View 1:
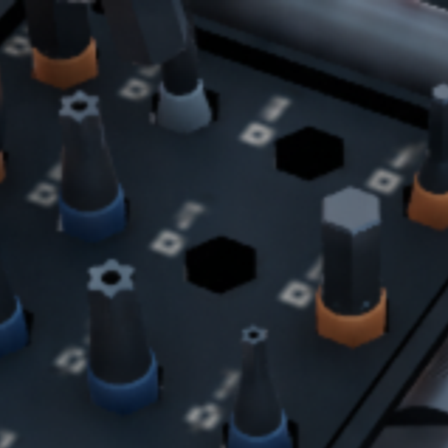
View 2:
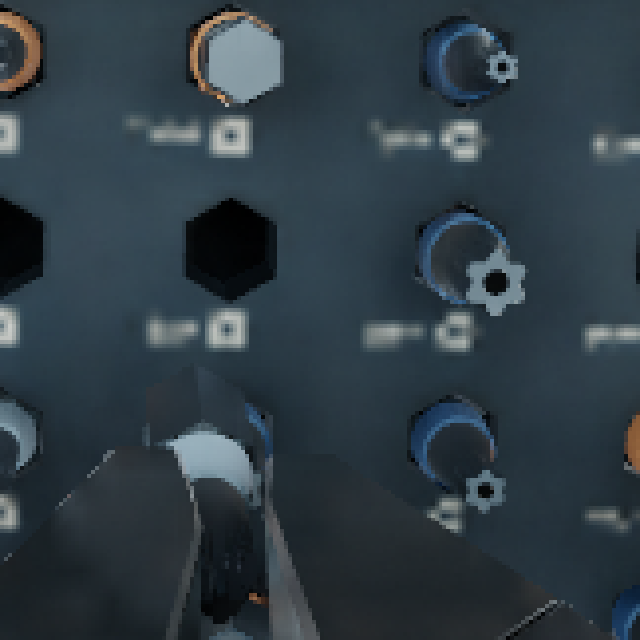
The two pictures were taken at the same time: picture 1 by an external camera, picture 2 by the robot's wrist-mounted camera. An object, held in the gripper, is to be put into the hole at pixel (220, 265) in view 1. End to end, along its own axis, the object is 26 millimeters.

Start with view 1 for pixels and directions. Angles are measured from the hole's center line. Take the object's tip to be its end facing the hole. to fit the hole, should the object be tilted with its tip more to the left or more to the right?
left
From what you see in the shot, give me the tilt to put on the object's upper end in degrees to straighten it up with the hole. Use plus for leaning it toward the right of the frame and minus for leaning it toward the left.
11°
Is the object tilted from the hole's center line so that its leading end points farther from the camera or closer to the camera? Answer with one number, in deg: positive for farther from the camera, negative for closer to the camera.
-5
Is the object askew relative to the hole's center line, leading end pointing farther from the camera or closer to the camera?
Closer
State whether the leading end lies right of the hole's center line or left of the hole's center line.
Left
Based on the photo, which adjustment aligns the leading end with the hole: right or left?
Right
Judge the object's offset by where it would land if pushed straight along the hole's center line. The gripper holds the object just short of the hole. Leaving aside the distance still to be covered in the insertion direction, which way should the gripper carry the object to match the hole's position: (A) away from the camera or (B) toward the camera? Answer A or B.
B
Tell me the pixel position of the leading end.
(155, 47)
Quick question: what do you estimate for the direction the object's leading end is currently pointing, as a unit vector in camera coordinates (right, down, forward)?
[0.26, 0.61, 0.75]
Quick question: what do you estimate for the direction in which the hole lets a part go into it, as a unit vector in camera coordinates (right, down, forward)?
[0.07, 0.57, 0.82]
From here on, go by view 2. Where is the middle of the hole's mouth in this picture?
(231, 250)
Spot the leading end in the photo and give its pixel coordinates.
(192, 411)
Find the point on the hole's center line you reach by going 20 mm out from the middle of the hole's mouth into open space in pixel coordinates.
(245, 288)
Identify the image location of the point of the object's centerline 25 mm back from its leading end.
(220, 603)
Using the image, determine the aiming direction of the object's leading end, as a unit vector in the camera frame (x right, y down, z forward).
[-0.03, -0.36, 0.93]
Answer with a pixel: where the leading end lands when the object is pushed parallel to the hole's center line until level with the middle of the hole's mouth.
(185, 350)
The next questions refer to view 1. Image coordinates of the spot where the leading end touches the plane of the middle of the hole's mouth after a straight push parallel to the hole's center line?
(170, 217)
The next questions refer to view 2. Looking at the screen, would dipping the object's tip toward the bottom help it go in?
Yes
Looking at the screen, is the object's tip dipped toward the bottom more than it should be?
No
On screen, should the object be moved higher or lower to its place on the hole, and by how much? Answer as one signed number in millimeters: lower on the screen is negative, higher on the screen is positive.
+8 mm
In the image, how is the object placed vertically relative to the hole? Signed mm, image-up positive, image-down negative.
-8 mm
